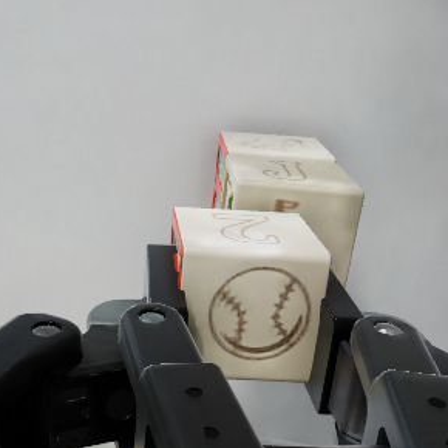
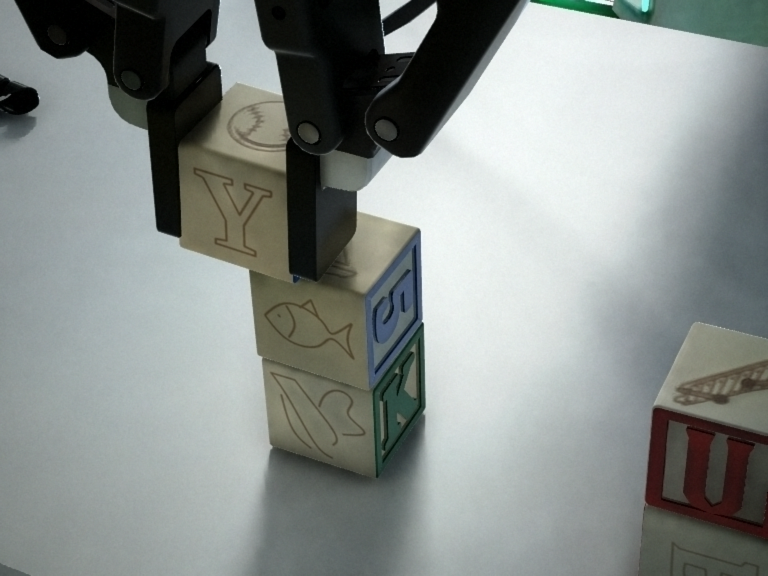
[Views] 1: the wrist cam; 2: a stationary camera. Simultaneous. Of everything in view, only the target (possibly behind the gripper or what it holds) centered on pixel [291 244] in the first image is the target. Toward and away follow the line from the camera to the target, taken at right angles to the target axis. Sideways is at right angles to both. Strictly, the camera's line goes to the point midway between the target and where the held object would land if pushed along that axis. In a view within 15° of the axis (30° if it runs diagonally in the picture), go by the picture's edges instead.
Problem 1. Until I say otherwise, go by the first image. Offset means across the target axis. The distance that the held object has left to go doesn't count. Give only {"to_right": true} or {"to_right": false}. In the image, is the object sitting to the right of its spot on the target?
{"to_right": false}

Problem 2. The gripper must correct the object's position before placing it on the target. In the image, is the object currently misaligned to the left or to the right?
To the left

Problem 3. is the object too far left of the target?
yes

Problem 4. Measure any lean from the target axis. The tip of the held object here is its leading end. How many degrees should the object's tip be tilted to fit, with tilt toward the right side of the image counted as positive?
3°
